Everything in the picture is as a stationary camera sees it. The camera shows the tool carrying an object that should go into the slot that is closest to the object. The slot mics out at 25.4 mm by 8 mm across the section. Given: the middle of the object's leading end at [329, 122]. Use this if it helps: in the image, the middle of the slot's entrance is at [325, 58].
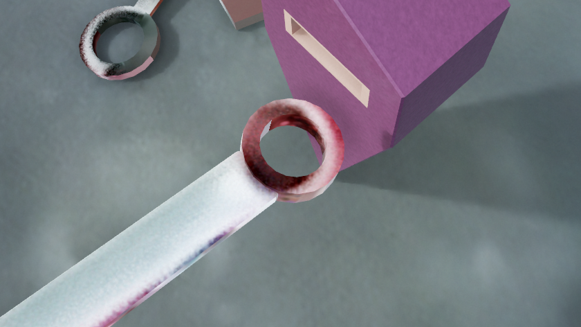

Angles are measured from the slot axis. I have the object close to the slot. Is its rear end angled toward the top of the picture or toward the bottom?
Top
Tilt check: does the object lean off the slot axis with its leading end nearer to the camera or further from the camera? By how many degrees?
Further, 8.2 deg
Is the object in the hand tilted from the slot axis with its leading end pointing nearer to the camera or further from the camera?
Further
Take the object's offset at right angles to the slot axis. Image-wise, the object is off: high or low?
Low
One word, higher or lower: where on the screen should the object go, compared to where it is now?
higher
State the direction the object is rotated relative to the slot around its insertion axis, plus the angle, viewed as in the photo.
clockwise, 6.5°
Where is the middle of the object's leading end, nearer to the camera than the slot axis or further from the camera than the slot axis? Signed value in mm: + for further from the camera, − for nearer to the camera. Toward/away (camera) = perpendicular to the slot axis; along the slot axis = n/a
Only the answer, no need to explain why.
-7.1
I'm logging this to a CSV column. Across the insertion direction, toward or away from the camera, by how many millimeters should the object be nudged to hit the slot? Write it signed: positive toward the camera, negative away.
-7.1
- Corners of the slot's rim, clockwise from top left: [290, 17], [362, 84], [360, 99], [292, 34]
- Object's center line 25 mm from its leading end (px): [247, 183]
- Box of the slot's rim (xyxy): [290, 17, 362, 99]
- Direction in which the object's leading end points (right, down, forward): [0.72, -0.57, 0.39]
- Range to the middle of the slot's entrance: 17.2 cm
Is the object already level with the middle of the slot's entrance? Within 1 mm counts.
No
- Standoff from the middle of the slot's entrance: 12.0 mm
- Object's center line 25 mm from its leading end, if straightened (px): [248, 191]
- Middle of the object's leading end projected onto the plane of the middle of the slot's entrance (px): [365, 91]
